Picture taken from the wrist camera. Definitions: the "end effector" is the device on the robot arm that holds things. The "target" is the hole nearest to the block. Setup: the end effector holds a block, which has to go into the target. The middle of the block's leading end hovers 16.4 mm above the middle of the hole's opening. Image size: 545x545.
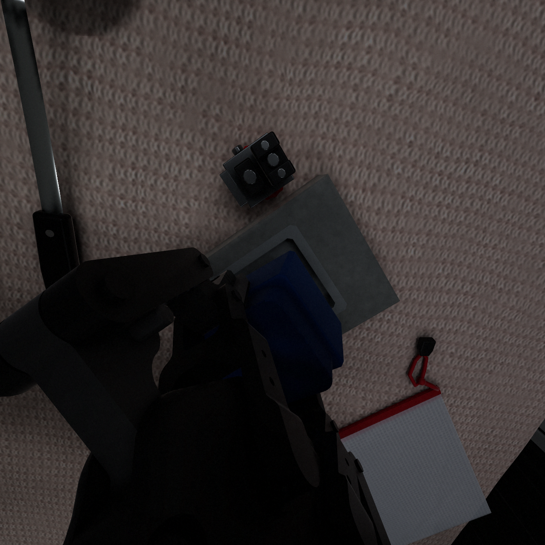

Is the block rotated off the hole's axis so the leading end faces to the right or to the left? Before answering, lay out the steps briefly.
Leading end at (277, 308)
30 mm back along its center line: (268, 335)
If it were straight, that would be at (280, 333)
The difference has a component of 12.9 px to the left
At about 1.83 px/mm, that's 12.9 / 1.83 = 7.0 mm
Its tail end leans asin(7.0 / 30) = 13° that way, so its leading end points to the right
Answer: Right
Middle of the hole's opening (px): (276, 296)
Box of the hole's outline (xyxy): [214, 236, 336, 348]
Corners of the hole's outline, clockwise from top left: (214, 287), (290, 236), (336, 305), (264, 348)
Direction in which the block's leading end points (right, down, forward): [0.20, -0.38, 0.91]
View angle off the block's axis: 32°
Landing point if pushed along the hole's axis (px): (276, 298)
